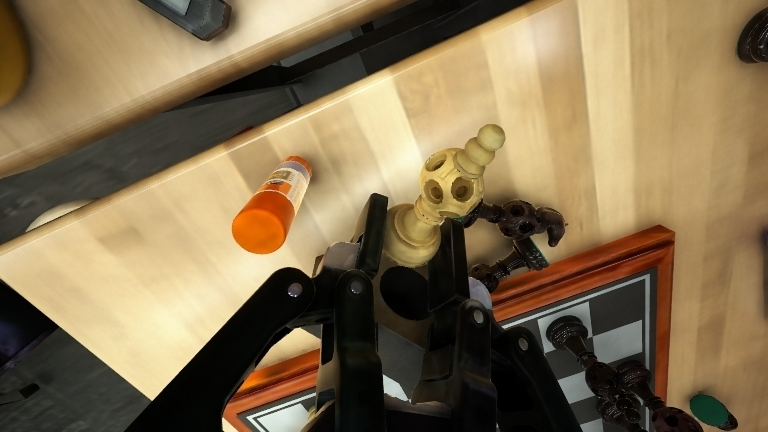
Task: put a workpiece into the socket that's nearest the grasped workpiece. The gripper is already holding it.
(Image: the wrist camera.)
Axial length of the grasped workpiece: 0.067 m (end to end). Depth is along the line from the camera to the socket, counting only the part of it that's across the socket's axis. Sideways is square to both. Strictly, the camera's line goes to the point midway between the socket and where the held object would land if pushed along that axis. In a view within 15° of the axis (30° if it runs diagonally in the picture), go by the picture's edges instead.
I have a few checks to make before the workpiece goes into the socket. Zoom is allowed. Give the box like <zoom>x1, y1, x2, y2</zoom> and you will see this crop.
<zoom>260, 50, 590, 380</zoom>
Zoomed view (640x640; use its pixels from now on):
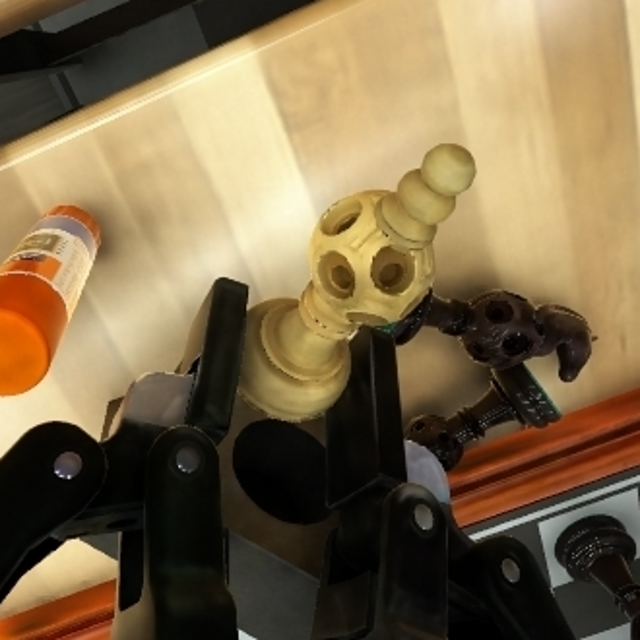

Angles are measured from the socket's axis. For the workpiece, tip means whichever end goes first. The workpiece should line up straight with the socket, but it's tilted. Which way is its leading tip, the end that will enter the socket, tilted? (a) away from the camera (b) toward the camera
a

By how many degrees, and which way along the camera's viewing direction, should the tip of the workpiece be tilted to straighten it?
17° toward the camera

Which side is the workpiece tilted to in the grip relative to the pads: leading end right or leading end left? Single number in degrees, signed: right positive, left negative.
+4

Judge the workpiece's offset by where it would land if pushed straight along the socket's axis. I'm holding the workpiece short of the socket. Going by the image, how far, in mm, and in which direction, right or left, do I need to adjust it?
15.2 mm, right

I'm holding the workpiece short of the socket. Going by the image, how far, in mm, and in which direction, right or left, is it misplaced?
15.2 mm, left

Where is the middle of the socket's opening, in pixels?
(287, 468)

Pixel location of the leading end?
(282, 363)

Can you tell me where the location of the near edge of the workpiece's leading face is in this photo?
(247, 407)

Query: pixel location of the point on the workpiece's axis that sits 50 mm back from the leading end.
(392, 226)

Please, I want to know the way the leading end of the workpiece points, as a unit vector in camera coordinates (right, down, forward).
[-0.30, 0.50, 0.81]

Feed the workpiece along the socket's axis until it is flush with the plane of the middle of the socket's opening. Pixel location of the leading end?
(238, 434)

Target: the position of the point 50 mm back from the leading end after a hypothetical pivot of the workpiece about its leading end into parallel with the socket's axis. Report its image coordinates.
(397, 179)
